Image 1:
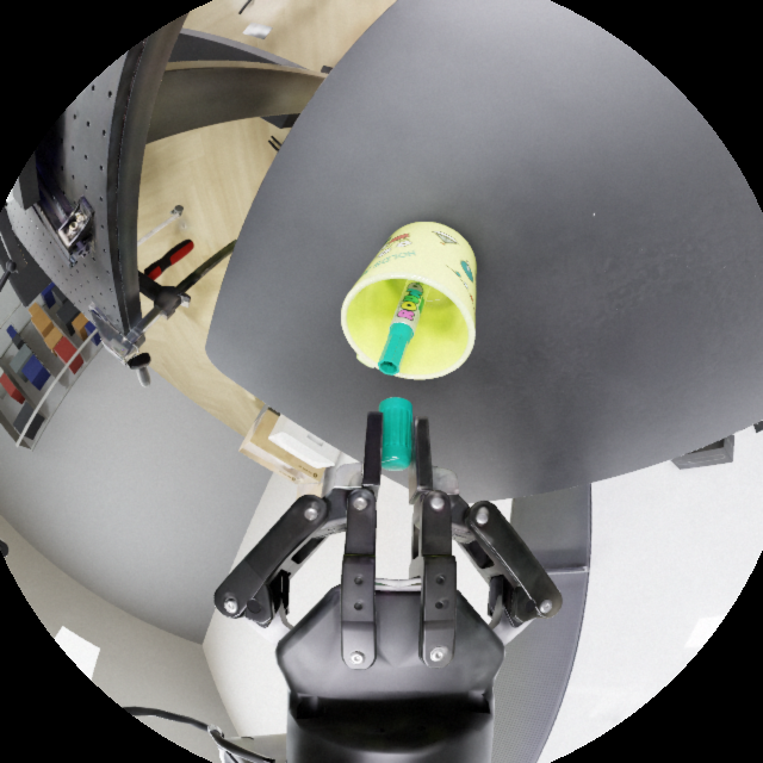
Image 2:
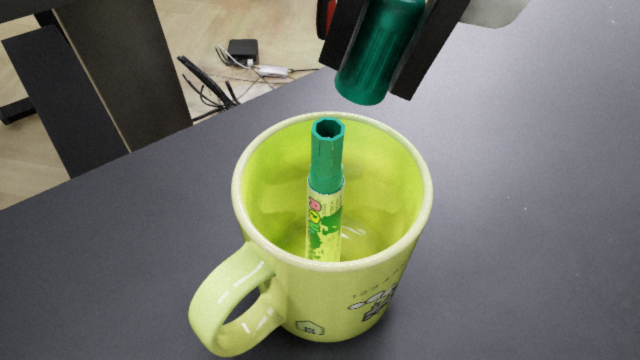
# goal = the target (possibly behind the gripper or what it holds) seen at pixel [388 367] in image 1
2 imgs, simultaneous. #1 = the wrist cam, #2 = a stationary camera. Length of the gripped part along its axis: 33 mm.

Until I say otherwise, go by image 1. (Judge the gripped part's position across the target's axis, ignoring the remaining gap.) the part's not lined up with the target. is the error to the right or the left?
to the right

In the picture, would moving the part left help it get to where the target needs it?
Yes

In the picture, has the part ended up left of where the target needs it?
No

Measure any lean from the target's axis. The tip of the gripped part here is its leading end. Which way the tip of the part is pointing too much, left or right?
It points too much to the left.

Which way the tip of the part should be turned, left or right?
It should be turned to the right.

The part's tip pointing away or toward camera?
away
